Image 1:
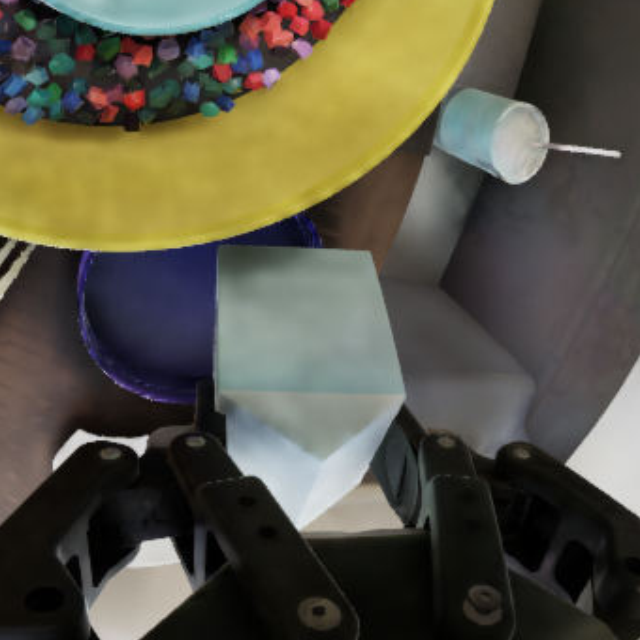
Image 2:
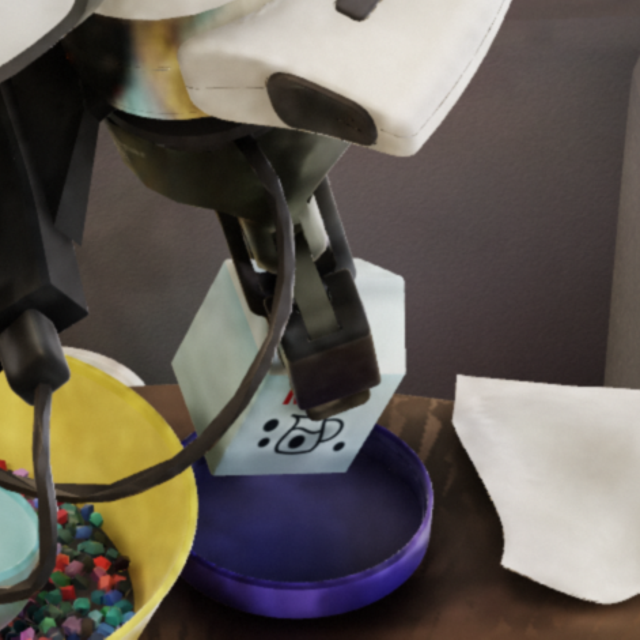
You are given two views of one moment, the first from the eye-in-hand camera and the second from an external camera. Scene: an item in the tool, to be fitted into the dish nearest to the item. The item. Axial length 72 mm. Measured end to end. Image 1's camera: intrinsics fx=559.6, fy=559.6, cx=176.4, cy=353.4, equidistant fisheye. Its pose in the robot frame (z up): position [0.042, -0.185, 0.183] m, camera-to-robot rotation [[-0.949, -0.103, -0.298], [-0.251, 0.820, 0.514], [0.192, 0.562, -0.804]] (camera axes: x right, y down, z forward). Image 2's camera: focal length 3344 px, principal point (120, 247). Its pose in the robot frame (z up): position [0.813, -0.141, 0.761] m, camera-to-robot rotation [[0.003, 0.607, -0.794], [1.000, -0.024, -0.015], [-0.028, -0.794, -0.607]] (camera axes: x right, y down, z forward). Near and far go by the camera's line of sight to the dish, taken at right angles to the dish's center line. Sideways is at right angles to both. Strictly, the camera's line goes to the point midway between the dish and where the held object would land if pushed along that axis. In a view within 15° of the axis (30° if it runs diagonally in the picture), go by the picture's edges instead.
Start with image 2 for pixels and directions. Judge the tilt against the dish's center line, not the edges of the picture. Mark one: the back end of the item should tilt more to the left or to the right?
left

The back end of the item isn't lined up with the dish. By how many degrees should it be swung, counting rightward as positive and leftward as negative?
-20°

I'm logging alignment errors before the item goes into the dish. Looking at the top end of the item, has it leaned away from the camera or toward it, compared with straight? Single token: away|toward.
toward

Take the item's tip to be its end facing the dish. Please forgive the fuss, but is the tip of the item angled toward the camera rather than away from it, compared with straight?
No

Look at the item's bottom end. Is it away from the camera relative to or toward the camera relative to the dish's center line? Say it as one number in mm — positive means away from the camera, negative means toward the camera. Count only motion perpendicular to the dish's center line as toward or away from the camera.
20.9

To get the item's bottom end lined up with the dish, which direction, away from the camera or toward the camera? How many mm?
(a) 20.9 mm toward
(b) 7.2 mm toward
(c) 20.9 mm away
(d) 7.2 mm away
a

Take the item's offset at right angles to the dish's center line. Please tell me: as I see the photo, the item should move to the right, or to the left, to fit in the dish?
To the right
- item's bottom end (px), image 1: (286, 302)
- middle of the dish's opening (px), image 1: (207, 302)
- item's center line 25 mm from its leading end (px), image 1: (290, 361)
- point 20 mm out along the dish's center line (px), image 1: (222, 332)
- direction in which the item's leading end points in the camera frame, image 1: [0.07, -0.78, 0.62]
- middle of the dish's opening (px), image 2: (294, 491)
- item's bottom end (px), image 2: (257, 418)
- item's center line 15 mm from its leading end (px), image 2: (273, 391)
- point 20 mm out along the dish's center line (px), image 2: (294, 446)
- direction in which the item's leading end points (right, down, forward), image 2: [-0.31, 0.64, 0.70]
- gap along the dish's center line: 14.2 mm
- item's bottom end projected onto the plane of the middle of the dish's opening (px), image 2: (257, 450)
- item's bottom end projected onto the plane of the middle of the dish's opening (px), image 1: (272, 282)
